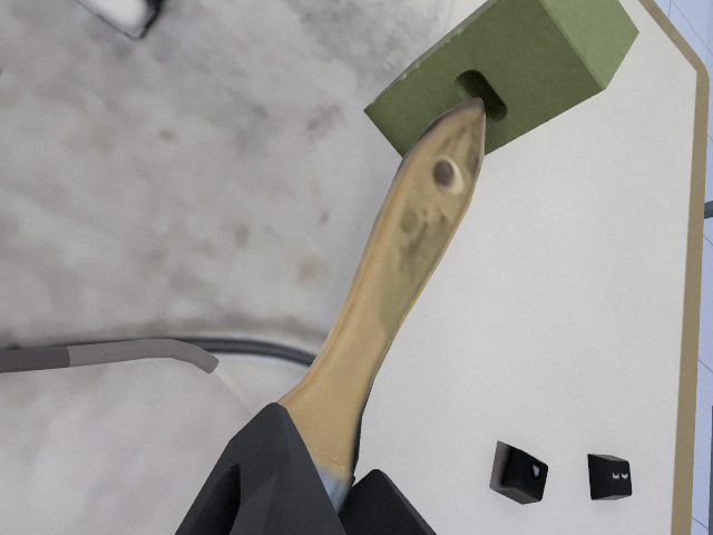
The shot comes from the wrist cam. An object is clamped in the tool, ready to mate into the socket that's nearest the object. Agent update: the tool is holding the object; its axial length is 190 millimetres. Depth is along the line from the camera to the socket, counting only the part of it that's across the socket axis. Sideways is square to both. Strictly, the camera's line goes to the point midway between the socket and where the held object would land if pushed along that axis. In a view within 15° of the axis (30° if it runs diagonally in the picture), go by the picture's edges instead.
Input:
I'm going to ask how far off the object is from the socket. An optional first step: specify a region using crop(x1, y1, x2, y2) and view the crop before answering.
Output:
crop(350, 0, 580, 230)
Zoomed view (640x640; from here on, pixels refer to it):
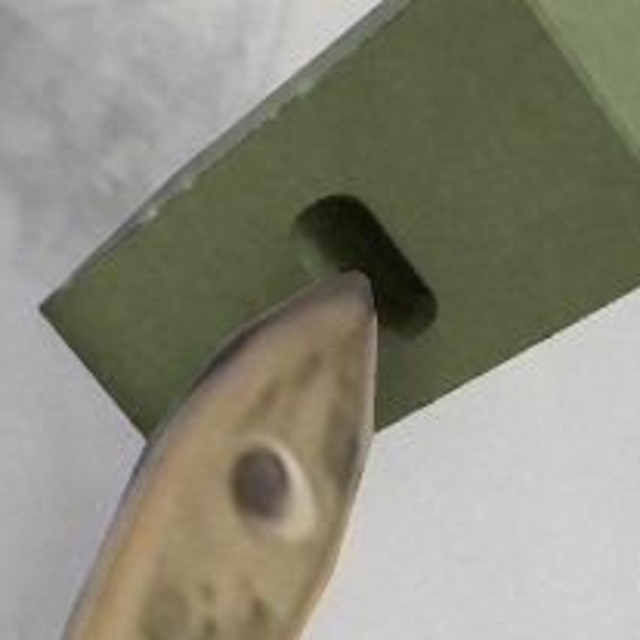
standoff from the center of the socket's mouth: 3.1 mm
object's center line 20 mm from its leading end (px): (291, 411)
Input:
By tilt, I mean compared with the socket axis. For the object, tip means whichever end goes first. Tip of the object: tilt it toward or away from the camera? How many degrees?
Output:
Away, 6°
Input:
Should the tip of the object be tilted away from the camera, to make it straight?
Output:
Yes
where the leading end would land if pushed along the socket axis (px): (363, 269)
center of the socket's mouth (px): (361, 273)
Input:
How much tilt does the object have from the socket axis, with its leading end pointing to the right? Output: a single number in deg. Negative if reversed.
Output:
-10
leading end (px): (351, 282)
